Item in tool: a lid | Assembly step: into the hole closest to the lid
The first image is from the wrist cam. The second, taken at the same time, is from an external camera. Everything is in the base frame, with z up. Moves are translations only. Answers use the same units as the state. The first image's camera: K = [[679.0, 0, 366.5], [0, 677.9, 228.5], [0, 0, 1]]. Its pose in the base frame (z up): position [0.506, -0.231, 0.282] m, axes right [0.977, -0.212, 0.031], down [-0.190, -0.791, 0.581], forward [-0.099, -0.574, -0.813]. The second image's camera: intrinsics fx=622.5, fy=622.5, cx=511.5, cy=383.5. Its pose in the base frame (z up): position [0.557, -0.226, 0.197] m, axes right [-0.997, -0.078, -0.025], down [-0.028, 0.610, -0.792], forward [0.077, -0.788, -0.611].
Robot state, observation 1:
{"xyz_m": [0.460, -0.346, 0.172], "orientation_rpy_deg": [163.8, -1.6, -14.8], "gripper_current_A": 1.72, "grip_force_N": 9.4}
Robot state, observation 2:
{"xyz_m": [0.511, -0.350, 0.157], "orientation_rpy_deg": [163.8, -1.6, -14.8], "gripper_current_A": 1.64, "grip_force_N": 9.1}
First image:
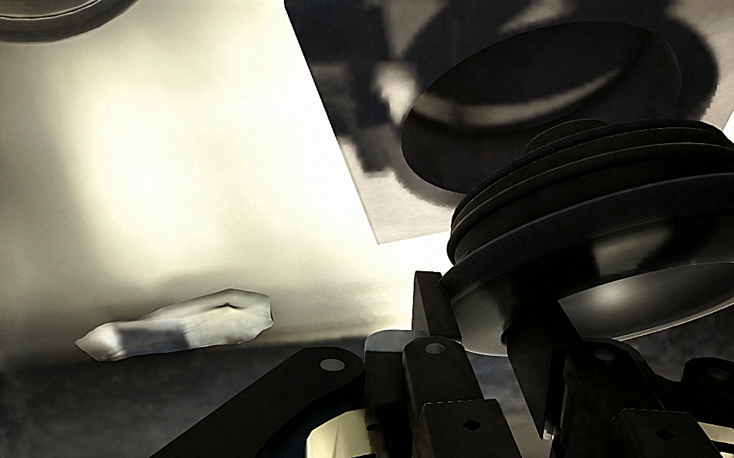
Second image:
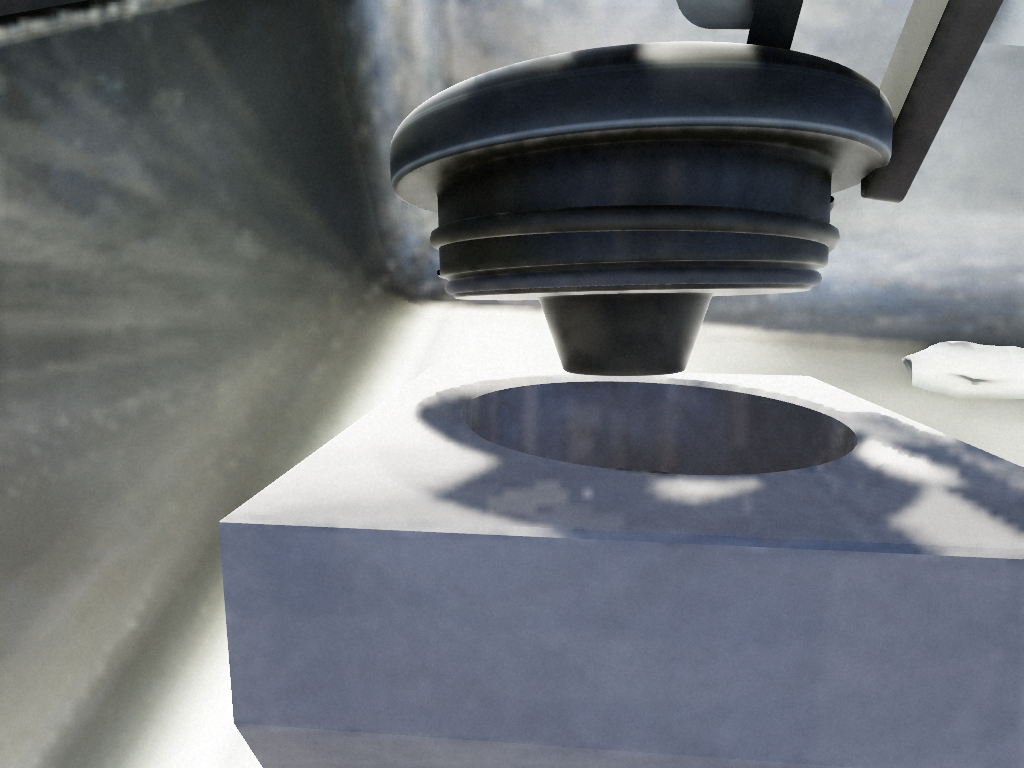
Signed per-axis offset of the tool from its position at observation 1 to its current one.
[0.051, -0.004, -0.015]
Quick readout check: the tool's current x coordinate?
0.511 m
